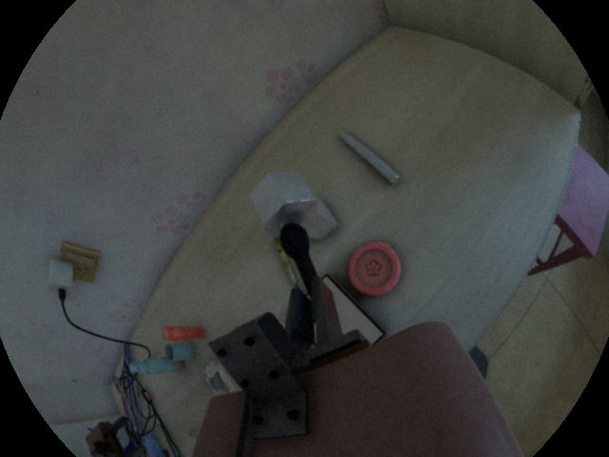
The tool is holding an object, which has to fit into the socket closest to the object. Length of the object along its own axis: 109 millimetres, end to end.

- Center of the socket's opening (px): (292, 220)
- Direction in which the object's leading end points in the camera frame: [-0.35, -0.78, 0.52]
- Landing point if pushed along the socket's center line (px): (287, 223)
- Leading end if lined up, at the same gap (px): (293, 222)
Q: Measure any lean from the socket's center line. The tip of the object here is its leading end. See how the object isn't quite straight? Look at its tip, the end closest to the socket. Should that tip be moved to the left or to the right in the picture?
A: Left
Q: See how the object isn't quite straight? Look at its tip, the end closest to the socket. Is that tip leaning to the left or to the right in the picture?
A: Right
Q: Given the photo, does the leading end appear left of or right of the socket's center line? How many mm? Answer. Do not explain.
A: Left, 6.2 mm
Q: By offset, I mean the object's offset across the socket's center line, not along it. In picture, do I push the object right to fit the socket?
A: Yes
